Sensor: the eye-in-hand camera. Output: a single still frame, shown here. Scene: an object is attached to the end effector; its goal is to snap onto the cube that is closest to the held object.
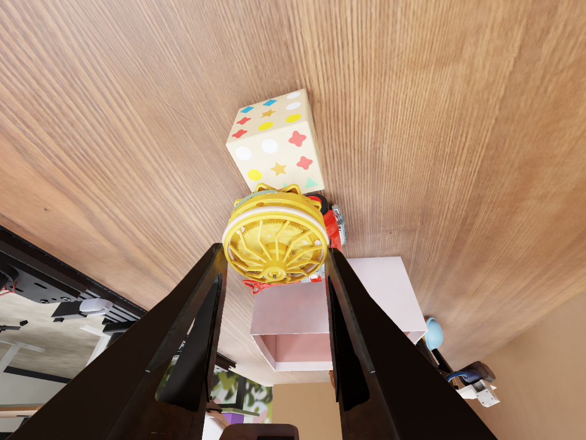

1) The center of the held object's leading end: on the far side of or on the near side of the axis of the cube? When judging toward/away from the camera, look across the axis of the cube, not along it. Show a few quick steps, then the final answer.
Leading end at (278, 219), cube at (279, 169)
Gap along the axis ≈ 35.4 mm
Pushed straight on, it lands at (280, 180)
Its miss has a component of 10.5 px to the far side
Scale that way ≈ 1.28 px/mm
Offset = 10.5 / 1.28 = 8.2 mm
Answer: far side
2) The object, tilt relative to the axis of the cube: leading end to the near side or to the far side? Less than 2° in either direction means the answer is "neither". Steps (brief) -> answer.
Leading end at (278, 219)
30 mm back along its center line: (275, 263)
If it were straight, that would be at (275, 267)
The difference has a component of 4.0 px to the near side
At about 1.18 px/mm, that's 4.0 / 1.18 = 3.4 mm
Its tail end leans asin(3.4 / 30) = 7° that way, so its leading end points to the far side
Answer: far side
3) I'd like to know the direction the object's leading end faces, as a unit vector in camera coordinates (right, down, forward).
[-0.01, -0.65, 0.76]
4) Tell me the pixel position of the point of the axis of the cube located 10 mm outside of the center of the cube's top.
(278, 179)
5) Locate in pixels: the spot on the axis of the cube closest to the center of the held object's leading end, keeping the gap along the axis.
(276, 209)
